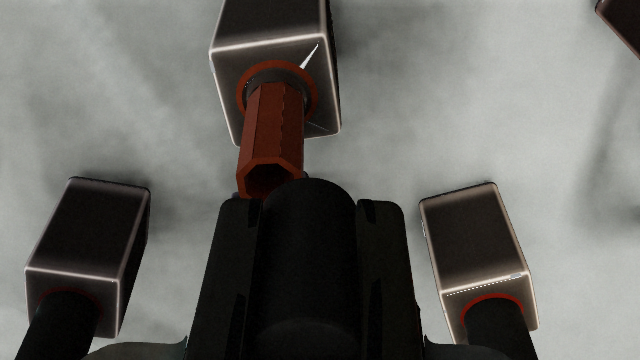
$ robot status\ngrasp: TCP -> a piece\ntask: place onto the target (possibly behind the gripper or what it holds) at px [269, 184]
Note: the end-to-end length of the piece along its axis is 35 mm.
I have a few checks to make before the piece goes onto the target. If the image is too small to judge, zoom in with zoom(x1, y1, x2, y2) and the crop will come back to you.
zoom(100, 20, 440, 360)
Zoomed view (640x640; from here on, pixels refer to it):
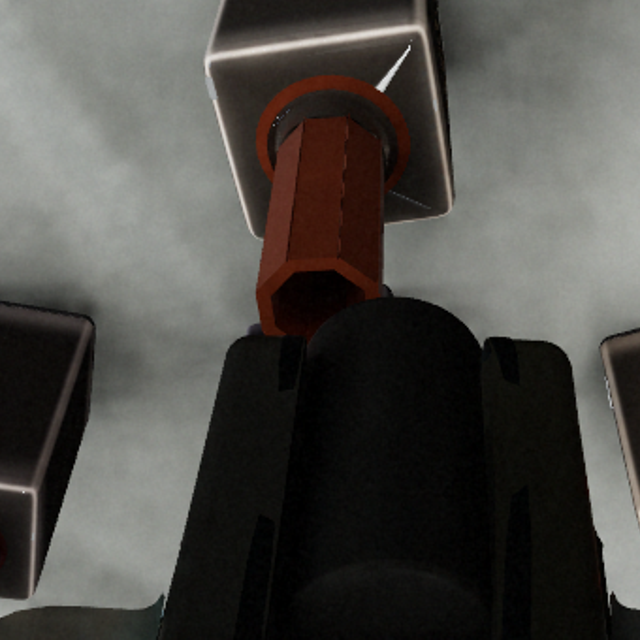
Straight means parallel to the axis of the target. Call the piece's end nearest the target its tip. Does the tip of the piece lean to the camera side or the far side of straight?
It leans to the far side, by 7°.
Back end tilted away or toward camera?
toward
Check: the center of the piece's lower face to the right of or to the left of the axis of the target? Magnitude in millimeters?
7.3 mm right
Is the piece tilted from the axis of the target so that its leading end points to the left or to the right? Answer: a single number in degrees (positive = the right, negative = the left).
1
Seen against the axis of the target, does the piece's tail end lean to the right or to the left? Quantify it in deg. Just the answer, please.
1° left
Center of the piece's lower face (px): (393, 376)
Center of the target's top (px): (319, 308)
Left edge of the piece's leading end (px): (300, 371)
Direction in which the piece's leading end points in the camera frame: [-0.01, -0.49, 0.87]
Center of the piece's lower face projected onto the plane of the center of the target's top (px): (394, 309)
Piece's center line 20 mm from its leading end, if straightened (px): (393, 542)
